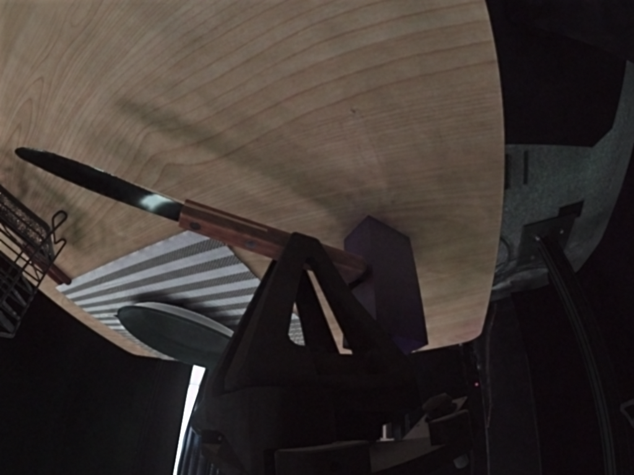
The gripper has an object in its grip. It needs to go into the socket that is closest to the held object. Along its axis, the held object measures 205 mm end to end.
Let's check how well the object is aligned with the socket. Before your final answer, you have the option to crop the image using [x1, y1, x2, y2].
[300, 210, 400, 310]
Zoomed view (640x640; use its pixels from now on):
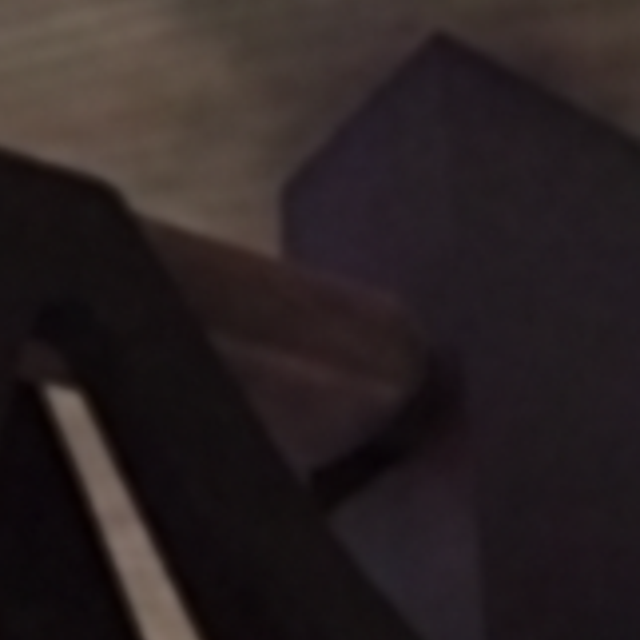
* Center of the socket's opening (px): (365, 434)
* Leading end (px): (384, 392)
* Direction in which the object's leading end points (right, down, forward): [0.87, 0.31, 0.39]
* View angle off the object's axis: 56°
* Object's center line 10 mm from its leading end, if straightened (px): (291, 351)
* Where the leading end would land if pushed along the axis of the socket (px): (400, 398)

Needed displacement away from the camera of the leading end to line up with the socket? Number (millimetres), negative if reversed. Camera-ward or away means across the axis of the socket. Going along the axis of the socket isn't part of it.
+3.4

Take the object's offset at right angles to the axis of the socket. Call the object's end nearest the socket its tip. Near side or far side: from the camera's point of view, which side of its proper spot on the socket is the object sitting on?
Near side

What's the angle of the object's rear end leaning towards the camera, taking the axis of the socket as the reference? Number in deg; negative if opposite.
+4

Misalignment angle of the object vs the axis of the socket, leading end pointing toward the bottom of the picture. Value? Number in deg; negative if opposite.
-5

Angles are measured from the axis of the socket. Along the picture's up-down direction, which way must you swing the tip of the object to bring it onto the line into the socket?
Downward
